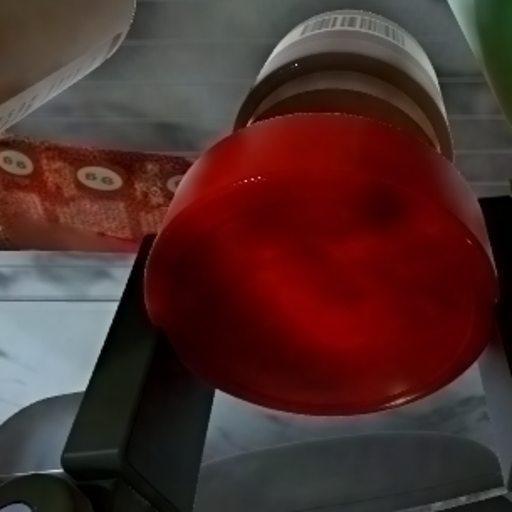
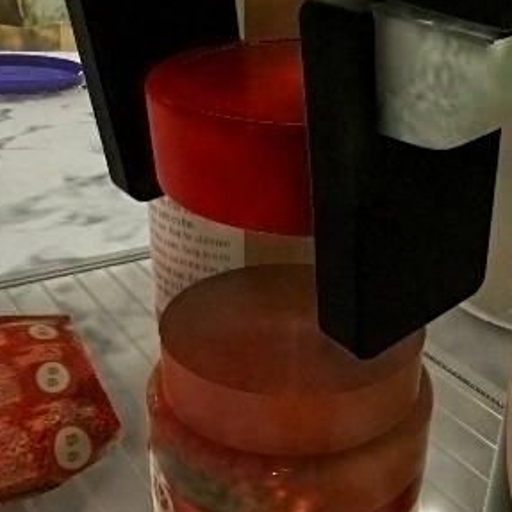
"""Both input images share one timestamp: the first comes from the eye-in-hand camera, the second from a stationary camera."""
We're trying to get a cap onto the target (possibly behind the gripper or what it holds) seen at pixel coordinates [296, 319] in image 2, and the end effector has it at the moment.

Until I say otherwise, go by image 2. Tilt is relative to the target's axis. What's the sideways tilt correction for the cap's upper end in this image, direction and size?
Right, 4°

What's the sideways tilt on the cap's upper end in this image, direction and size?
Left, 4°

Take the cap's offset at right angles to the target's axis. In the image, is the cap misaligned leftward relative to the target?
No

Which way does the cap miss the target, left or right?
right

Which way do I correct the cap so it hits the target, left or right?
left

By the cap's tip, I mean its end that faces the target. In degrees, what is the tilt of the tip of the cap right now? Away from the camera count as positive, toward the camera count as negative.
+4°

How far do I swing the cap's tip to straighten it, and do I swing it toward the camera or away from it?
4°, toward the camera

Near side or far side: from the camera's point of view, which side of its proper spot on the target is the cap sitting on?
Far side

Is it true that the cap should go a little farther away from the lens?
No

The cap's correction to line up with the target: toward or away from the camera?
Toward
